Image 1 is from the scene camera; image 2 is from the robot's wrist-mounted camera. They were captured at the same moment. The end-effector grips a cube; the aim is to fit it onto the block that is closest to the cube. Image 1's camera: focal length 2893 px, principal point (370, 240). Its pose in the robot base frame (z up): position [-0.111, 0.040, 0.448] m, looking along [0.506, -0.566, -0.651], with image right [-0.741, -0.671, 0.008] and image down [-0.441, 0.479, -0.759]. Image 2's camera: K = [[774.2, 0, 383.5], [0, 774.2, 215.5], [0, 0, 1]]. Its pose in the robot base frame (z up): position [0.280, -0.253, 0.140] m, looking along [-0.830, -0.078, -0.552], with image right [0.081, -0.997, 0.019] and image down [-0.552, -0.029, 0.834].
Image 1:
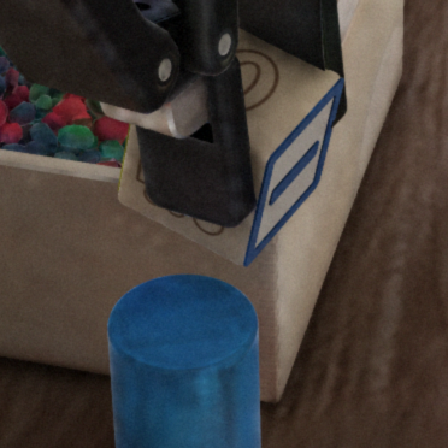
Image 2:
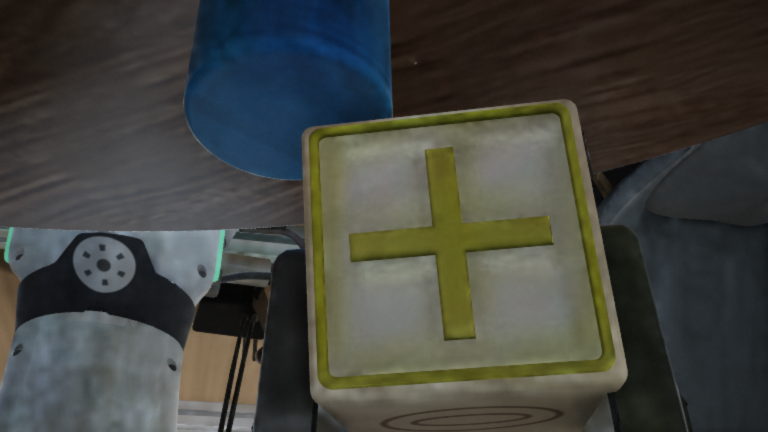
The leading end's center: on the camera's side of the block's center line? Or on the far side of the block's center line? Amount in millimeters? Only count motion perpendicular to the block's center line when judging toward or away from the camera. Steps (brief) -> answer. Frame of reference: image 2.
Image 2: leading end at (443, 172), block at (289, 122)
Image 1: leading end at (217, 193), block at (182, 321)
Let g be the gap along the axis, d the offset away from image 2's camera, and s the offset to the right in image 2
s ≈ 20.3 mm
In image 2 it looks 4.6 mm out along the axis: 0.76 g + 0.64 d - 0.08 s = 4.6
In image 1 it looks 24.9 mm out along the axis: 0.74 g - 0.46 d + 0.49 s = 24.9
Solving: g = 15.1 mm, d = -8.2 mm
=> Camera's side, 8.2 mm
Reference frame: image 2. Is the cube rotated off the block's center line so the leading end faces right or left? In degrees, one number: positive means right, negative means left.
-1
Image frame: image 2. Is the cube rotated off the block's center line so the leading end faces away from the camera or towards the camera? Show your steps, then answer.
Leading end at (443, 172)
20 mm back along its center line: (455, 330)
If it were straight, that would be at (454, 320)
The difference has a component of 12.6 px away from the camera
At about 4.04 px/mm, that's 12.6 / 4.04 = 3.1 mm
Its back end leans asin(3.1 / 20) = 9° that way, so its leading end points towards the camera
=> Towards
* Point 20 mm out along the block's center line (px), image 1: (179, 243)
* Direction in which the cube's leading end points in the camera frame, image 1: [-0.14, 0.69, 0.71]
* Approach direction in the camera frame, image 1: [-0.01, 0.76, 0.65]
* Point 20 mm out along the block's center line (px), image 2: (281, 242)
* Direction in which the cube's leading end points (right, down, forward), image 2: [-0.03, -0.91, 0.41]
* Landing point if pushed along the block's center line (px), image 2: (436, 81)
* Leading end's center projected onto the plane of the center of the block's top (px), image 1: (219, 251)
